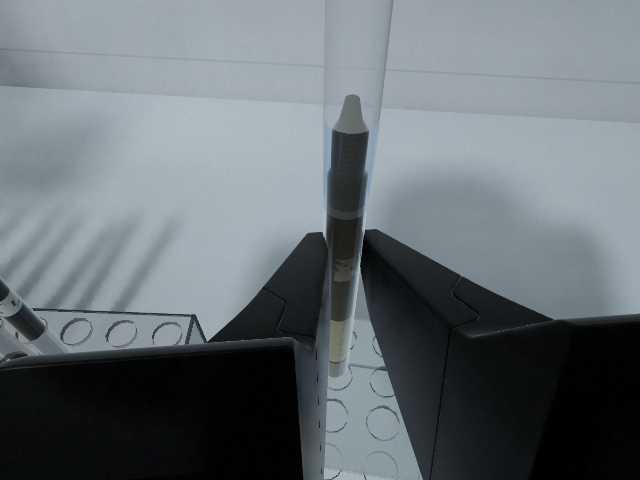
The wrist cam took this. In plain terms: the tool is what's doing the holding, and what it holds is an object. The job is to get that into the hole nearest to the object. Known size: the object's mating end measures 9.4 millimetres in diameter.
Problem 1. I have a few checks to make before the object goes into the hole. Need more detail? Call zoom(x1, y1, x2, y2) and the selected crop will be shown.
zoom(290, 310, 400, 420)
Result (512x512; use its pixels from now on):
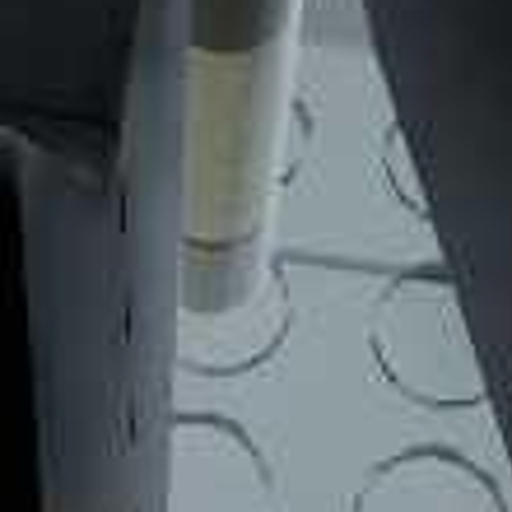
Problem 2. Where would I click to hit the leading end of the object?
[209, 262]
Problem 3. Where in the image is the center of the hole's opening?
[217, 299]
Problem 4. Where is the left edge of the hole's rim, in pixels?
[146, 296]
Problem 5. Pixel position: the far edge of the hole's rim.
[219, 231]
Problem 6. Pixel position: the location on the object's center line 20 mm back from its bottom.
[216, 146]
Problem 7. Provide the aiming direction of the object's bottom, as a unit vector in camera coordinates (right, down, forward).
[0.00, 0.63, 0.78]
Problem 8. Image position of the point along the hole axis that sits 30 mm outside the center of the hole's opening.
[223, 134]
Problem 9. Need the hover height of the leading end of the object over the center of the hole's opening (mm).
11.2
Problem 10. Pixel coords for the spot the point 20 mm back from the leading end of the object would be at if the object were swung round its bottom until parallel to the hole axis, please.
[212, 147]
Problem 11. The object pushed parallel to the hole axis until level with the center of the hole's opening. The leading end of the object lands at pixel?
[207, 318]
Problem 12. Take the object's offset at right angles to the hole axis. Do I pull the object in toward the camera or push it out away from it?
Push it out away from the camera, 1.6 mm.
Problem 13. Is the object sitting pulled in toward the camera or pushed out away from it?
Pulled in toward the camera, 1.6 mm.
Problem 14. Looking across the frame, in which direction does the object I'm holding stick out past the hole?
To the left.
